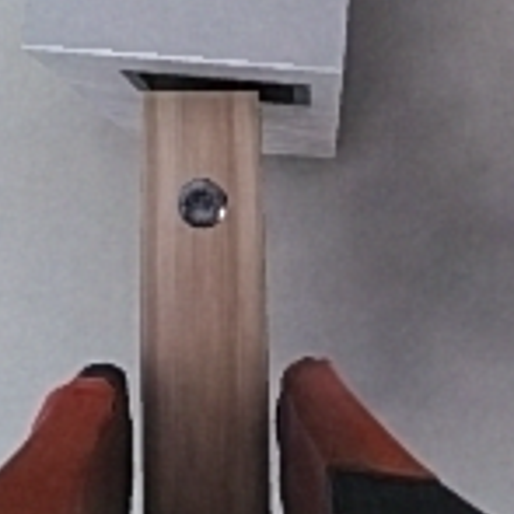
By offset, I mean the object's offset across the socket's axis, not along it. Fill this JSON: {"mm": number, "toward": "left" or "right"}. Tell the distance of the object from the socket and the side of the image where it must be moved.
{"mm": 3, "toward": "right"}

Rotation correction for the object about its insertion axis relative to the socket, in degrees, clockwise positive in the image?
-10

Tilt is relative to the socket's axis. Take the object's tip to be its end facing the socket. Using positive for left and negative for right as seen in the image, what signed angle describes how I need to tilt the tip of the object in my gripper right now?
-7°

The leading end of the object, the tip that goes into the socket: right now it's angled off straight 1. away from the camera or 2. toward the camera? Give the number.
1

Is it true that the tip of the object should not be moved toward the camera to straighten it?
No
